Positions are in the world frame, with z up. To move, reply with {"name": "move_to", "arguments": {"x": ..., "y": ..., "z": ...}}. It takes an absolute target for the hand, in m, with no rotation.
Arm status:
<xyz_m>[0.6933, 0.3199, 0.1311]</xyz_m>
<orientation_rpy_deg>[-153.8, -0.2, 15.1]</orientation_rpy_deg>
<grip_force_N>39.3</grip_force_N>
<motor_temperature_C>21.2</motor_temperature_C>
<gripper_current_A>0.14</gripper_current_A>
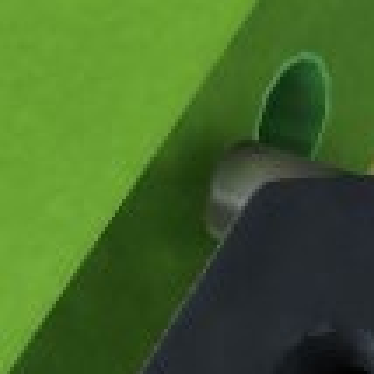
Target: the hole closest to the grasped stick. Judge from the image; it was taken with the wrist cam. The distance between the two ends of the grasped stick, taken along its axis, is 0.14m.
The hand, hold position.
{"name": "move_to", "arguments": {"x": 0.6933, "y": 0.3199, "z": 0.1311}}
